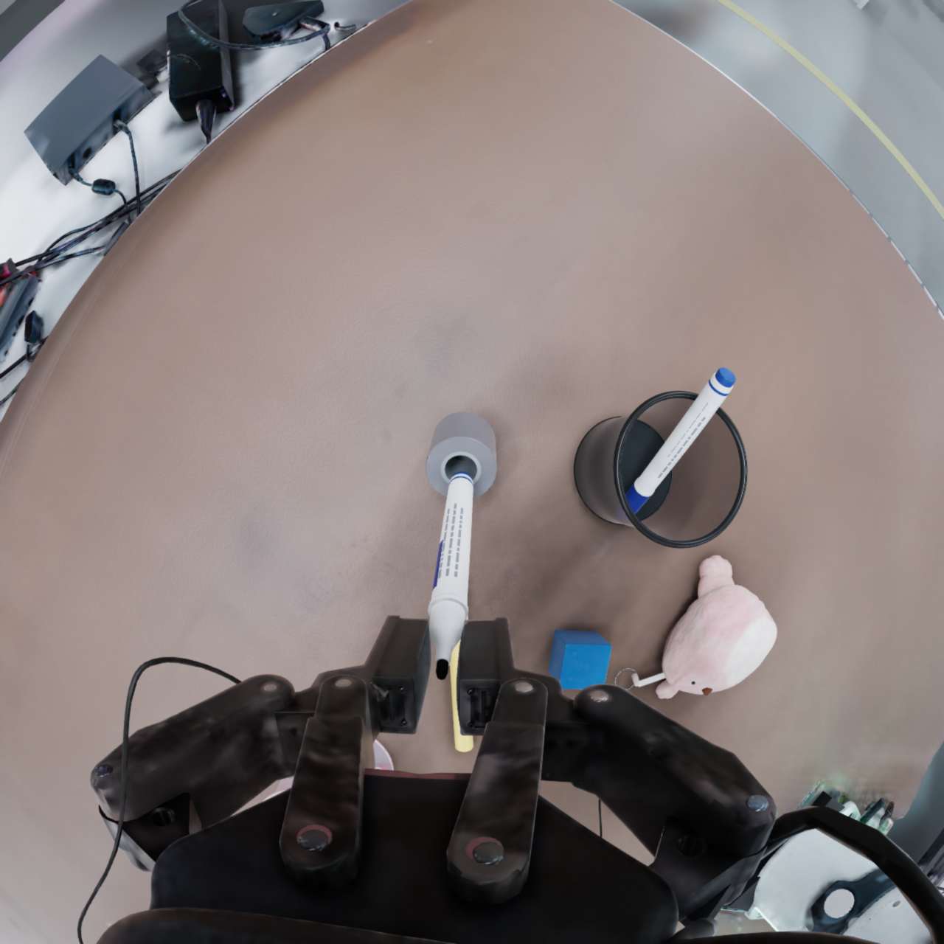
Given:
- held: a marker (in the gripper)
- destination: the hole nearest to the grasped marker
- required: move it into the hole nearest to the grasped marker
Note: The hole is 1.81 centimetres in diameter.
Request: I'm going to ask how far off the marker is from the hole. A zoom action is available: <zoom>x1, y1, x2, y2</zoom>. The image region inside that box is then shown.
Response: <zoom>420, 430, 520, 530</zoom>
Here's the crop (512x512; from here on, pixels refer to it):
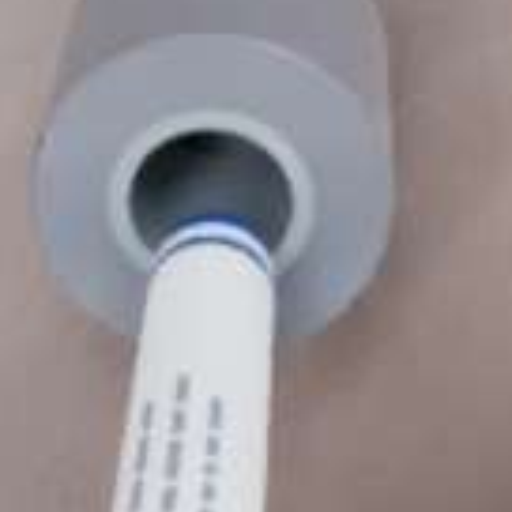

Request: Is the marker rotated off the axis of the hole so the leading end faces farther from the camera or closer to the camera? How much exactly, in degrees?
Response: 0°

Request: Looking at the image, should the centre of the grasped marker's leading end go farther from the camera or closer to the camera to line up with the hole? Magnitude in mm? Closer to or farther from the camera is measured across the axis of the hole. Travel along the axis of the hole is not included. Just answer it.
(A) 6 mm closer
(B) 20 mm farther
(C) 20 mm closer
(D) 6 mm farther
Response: A

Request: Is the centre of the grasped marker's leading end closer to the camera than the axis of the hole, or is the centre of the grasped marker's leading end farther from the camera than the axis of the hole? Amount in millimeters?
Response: 6 mm farther

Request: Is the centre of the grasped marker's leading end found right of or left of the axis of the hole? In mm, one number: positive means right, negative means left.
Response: 1
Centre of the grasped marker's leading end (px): (215, 255)
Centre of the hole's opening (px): (210, 204)
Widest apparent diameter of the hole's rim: 165 px
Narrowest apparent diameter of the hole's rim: 146 px
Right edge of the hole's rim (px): (293, 212)
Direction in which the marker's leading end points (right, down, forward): [0.03, -0.45, 0.89]
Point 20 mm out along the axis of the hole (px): (202, 291)
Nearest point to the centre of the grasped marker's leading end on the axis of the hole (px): (210, 205)
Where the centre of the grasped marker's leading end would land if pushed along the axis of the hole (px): (215, 255)
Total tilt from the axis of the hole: 1°
